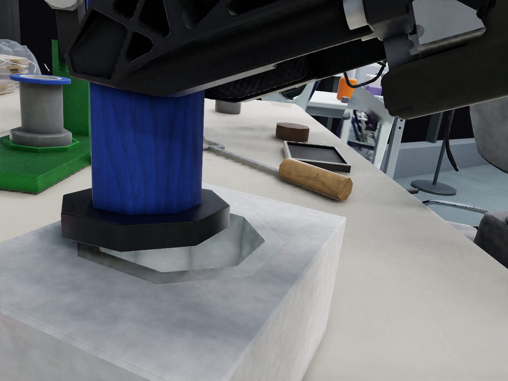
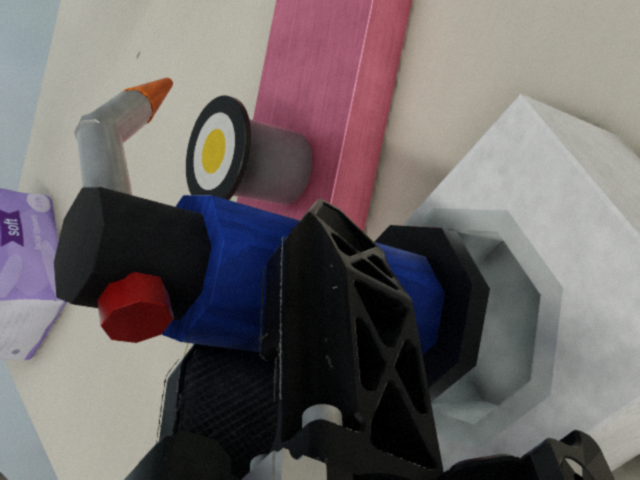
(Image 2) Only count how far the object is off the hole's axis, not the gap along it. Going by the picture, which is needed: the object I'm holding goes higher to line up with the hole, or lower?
lower
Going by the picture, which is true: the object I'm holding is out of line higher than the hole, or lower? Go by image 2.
higher
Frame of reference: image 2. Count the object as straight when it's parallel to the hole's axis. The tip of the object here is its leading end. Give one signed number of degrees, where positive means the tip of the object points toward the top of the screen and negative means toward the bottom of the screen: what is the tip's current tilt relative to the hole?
-5.3
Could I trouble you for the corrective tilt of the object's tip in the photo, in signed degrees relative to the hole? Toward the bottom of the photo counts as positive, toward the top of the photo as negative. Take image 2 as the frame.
-5.3°
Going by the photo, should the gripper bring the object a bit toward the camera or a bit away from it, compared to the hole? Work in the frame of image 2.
A bit toward the camera, 10.6 mm.
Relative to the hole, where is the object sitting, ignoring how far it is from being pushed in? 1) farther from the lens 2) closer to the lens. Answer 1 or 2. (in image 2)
1
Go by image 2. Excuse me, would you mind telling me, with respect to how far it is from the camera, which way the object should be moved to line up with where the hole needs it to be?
Nearer the camera
